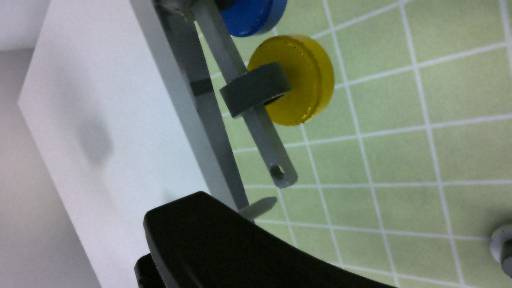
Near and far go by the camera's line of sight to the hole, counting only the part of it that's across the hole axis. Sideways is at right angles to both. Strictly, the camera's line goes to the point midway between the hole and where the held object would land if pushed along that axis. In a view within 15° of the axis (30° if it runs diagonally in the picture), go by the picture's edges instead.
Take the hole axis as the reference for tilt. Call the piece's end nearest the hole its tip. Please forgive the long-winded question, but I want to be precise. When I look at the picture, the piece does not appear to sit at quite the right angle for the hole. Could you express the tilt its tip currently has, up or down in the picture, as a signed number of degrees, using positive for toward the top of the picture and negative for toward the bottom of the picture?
-6°

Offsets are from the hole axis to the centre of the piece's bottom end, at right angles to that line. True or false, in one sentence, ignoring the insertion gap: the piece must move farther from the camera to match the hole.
True, it must move farther from the camera.

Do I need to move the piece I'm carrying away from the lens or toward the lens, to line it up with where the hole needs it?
I need to move it away from the lens.

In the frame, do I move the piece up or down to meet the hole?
up
